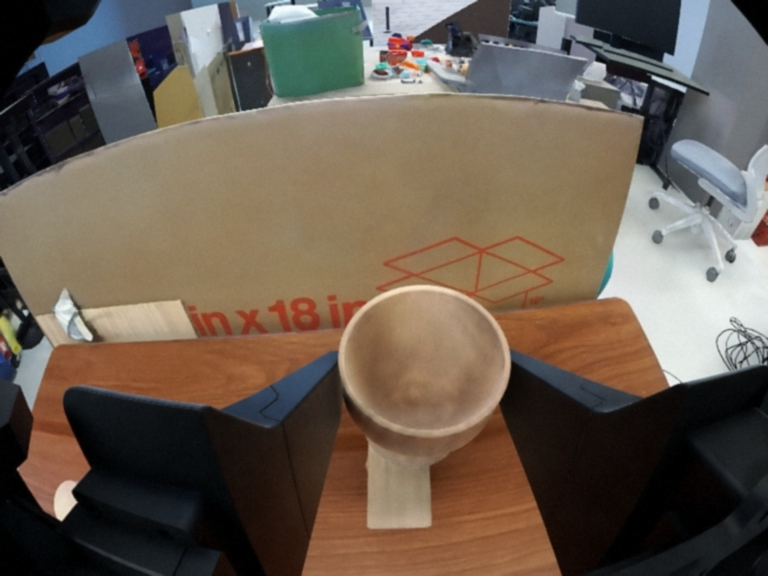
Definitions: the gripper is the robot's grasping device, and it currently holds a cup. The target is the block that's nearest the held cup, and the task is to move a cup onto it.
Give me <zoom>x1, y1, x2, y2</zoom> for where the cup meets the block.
<zoom>260, 216, 620, 576</zoom>
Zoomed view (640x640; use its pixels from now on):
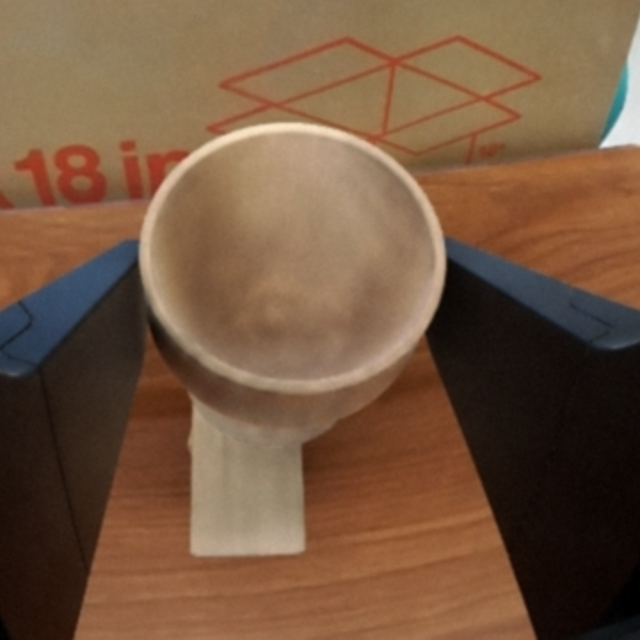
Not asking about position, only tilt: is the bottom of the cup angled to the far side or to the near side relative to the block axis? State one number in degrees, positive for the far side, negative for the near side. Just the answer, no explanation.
1.1
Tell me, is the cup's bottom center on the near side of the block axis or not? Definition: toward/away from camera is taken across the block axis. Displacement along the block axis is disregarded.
yes
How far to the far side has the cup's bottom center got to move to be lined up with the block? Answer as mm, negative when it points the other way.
0.8
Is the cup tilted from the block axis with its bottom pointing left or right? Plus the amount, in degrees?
left, 0.7 deg
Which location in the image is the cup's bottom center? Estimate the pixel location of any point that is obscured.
[273, 360]
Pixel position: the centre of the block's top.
[245, 393]
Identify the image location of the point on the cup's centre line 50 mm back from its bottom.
[290, 264]
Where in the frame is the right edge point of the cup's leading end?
[362, 365]
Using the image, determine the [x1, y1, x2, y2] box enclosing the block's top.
[188, 250, 306, 555]
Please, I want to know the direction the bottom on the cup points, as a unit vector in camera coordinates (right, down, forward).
[0.02, 0.63, 0.78]
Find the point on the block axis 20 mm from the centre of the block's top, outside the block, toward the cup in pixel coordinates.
[246, 371]
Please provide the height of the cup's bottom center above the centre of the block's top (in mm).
31.7 mm
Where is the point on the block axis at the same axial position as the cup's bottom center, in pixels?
[246, 355]
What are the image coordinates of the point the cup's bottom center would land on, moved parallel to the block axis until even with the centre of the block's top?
[267, 397]
